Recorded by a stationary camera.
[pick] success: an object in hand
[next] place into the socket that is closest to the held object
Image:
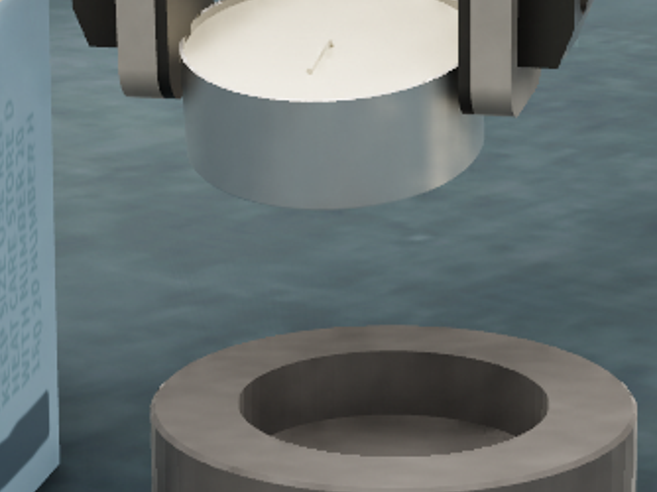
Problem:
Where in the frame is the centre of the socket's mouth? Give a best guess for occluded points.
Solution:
(393, 401)
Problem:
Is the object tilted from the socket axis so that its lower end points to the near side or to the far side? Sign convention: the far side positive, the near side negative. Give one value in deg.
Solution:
10
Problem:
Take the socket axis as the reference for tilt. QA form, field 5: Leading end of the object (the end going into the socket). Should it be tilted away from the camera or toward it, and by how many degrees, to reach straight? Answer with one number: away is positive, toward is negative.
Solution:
-10°
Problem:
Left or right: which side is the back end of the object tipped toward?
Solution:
Left
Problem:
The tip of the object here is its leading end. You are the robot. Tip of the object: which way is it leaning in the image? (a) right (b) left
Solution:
a
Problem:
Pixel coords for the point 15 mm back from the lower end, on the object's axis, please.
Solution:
(329, 36)
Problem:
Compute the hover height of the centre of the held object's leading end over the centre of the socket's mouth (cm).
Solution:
3.17 cm
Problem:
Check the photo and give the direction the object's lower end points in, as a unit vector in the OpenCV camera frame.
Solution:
[0.06, 0.88, 0.46]
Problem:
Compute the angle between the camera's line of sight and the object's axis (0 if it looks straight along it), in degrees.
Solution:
64°
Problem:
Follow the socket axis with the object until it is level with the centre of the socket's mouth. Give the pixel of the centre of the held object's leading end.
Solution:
(335, 378)
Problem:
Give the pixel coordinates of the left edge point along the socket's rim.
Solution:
(237, 401)
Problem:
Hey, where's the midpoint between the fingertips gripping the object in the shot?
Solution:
(332, 42)
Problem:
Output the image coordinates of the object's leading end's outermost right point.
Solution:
(484, 137)
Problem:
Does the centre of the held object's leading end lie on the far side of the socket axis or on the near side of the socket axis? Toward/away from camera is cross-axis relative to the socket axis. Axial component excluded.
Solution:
far side
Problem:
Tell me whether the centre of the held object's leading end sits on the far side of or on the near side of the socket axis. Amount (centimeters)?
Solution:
far side, 0.88 cm
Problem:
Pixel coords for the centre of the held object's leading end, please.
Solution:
(335, 143)
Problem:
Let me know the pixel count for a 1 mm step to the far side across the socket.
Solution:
2.7
